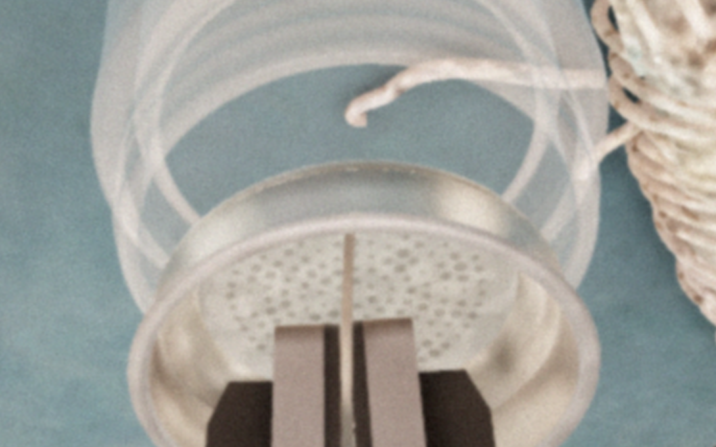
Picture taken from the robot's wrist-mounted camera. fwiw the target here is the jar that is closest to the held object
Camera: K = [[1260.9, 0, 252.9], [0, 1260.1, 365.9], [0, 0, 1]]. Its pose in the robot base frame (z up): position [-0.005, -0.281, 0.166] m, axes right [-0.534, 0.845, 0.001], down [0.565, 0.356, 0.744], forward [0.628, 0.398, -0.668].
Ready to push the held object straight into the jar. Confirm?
Yes. It's lined up and straight, so push it straight in.
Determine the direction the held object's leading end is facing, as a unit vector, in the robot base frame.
[-0.03, 0.00, -1.00]
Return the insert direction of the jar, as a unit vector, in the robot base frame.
[0.00, 0.00, -1.00]
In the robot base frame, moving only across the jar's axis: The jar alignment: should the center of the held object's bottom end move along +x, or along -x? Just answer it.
-x
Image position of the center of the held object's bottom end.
(356, 292)
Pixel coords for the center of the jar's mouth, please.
(356, 252)
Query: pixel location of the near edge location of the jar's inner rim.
(341, 67)
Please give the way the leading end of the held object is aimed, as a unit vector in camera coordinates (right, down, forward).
[0.01, -0.76, 0.65]
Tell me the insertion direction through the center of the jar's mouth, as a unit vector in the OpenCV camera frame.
[0.00, -0.74, 0.67]
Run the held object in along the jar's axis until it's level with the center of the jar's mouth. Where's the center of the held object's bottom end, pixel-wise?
(353, 255)
